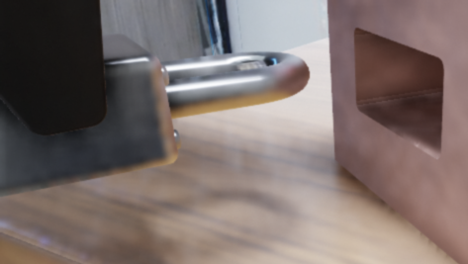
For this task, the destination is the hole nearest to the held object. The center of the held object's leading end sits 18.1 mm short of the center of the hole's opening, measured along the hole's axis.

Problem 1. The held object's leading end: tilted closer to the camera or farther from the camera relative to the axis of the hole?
Farther

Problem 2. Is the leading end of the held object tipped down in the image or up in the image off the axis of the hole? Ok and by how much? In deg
Up, 0.8°

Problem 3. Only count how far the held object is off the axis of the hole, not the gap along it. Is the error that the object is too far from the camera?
Yes

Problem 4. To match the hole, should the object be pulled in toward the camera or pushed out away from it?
Pulled in

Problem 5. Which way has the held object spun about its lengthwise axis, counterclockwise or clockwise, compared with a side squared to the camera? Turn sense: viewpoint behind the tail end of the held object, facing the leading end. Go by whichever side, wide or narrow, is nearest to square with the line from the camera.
Clockwise

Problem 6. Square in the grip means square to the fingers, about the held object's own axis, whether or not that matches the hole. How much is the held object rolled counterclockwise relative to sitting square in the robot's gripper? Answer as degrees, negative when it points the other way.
-4.0

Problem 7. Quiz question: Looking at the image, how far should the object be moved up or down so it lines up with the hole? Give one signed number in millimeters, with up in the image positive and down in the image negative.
-7 mm

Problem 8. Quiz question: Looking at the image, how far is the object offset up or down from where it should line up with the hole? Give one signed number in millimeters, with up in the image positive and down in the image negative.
+7 mm

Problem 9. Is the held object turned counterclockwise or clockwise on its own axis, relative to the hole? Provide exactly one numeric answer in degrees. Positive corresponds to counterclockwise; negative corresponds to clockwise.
3.6

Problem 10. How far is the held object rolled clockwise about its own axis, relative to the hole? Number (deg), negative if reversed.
-3.6
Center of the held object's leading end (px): x=304, y=68
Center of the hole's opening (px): x=393, y=88
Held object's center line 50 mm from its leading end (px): x=58, y=103
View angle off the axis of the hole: 63.0°
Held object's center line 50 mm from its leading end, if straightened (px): x=57, y=100
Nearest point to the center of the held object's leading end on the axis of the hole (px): x=319, y=99
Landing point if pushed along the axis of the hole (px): x=376, y=59
